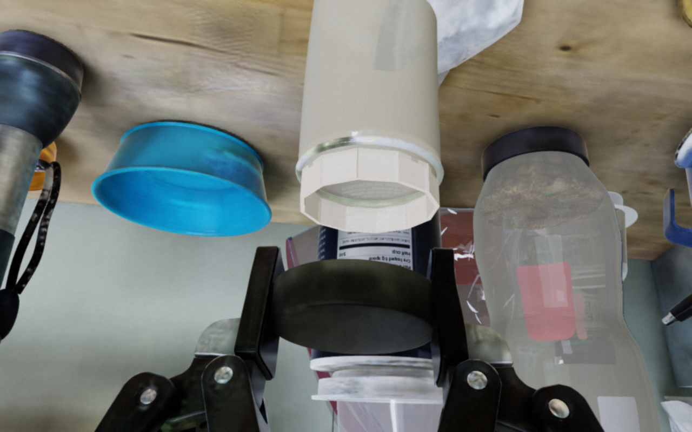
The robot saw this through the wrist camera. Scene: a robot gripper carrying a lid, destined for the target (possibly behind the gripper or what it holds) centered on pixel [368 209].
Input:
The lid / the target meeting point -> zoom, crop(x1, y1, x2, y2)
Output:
crop(240, 170, 490, 420)
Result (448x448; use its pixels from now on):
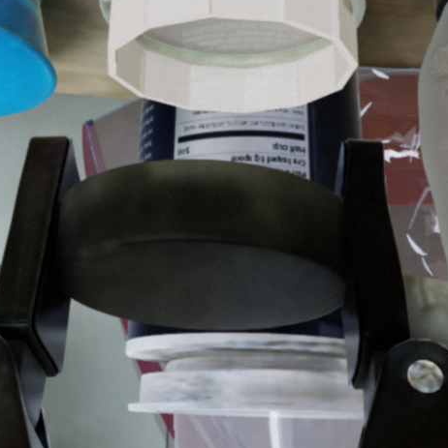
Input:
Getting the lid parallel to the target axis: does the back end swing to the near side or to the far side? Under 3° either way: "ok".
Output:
far side
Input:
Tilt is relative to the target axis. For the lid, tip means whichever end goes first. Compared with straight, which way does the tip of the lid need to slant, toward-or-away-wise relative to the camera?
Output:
Toward the camera
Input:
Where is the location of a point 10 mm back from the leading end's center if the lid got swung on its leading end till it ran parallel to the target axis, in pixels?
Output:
[203, 275]
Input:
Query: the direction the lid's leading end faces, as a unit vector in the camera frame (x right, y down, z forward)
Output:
[0.03, -0.86, 0.52]
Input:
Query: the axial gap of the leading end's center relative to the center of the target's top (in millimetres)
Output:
25
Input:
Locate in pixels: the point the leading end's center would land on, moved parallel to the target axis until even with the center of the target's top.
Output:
[208, 86]
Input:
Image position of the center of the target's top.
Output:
[230, 70]
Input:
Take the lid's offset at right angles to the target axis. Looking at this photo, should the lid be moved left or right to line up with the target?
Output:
It should be moved right.
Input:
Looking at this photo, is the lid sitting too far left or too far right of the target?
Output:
It's sitting too far left.
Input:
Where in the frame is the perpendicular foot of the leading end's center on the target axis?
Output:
[227, 208]
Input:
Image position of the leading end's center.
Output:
[204, 218]
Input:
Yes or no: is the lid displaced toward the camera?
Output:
No
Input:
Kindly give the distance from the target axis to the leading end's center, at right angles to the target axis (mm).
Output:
9
